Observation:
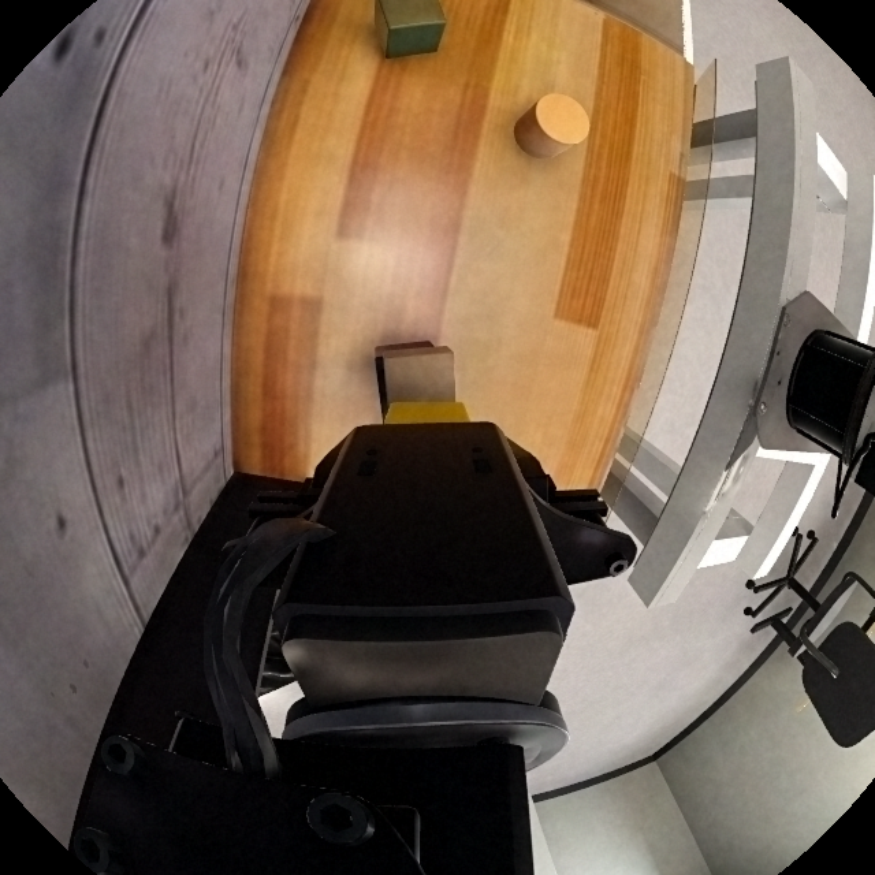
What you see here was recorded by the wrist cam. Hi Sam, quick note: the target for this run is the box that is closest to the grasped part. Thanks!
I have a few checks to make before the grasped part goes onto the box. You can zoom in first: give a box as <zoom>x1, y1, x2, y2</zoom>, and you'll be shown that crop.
<zoom>310, 270, 580, 540</zoom>
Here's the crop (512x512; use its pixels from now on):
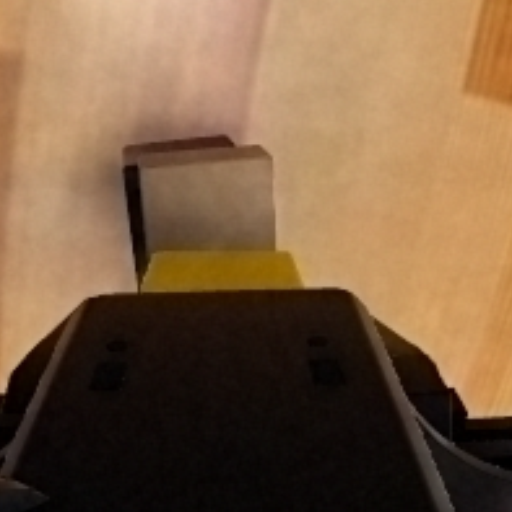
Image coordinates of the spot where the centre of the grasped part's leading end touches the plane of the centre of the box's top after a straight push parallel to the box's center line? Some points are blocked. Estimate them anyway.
(214, 293)
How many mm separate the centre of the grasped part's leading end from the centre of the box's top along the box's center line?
14.8 mm
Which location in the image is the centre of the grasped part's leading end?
(222, 320)
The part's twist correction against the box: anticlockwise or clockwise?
The twist correction is anticlockwise.
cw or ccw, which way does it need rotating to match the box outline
ccw
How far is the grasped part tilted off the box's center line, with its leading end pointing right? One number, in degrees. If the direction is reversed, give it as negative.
5
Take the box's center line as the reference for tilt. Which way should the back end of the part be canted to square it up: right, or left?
It should be canted right.
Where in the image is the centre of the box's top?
(214, 293)
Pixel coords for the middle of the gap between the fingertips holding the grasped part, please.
(223, 344)
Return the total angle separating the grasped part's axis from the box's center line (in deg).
9
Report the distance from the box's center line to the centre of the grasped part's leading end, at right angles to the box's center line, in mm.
0.2
